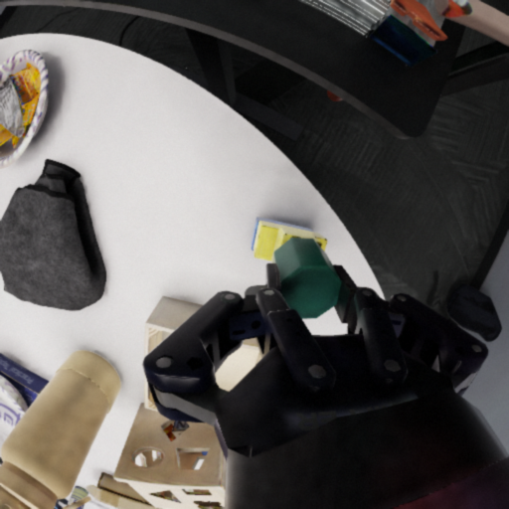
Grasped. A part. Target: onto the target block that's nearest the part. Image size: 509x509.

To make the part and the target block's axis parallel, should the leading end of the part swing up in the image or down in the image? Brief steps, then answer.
Leading end at (298, 262)
30 mm back along its center line: (306, 284)
If it were straight, that would be at (308, 277)
The difference has a component of 7.7 px down in the image
At about 1.54 px/mm, that's 7.7 / 1.54 = 5.0 mm
Its rear end leans asin(5.0 / 30) = 10° that way, so its leading end points up in the image
Final answer: Down
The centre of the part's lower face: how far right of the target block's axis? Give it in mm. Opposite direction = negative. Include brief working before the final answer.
Leading end at (298, 262), target block at (298, 257)
Gap along the axis ≈ 11.0 mm
Pushed straight on, it lands at (295, 257)
Its miss has a component of 2.6 px left
Scale that way ≈ 1.31 px/mm
Offset = 2.6 / 1.31 = 2.0 mm
Final answer: -2.0
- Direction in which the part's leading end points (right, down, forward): [-0.01, -0.44, 0.90]
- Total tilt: 10 degrees
